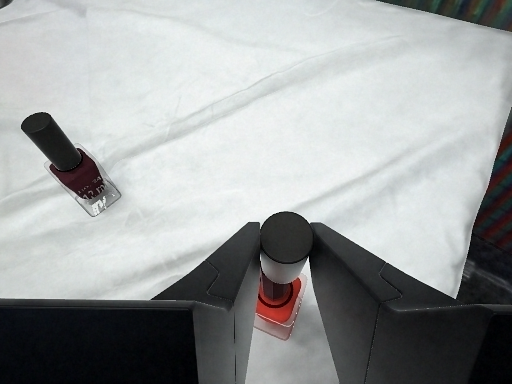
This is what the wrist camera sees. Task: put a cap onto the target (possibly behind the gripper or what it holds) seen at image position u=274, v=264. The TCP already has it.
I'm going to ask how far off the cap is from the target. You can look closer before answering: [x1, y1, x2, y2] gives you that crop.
[210, 180, 330, 300]
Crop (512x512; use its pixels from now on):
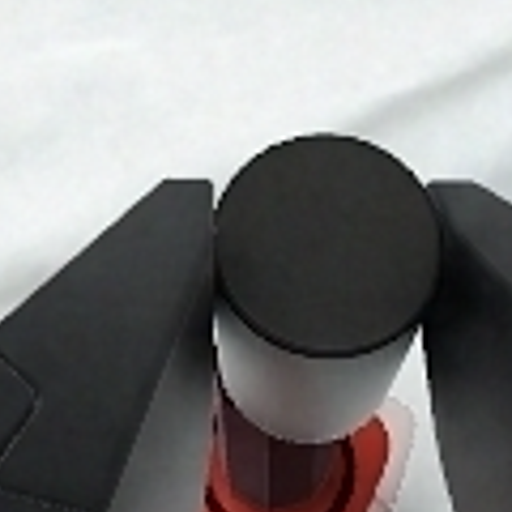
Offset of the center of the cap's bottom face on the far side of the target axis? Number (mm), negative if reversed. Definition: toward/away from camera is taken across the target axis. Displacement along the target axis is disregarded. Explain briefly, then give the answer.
Lower end at (306, 352), target at (276, 362)
Gap along the axis ≈ 1.4 mm
Pushed straight on, it lands at (306, 357)
Its miss has a component of 6.6 px further from the camera
Scale that way ≈ 10.01 px/mm
Offset = 6.6 / 10.01 = 0.7 mm
=> +0.7
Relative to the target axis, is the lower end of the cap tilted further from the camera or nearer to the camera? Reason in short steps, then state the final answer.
If it were straight, the cap would be seen about 22° from end-on
It's seen about 13° from end-on
Its rear end leans 22 - 13 = 9° nearer to the camera, so its lower end points further from the camera
=> Further
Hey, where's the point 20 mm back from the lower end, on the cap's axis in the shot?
(317, 294)
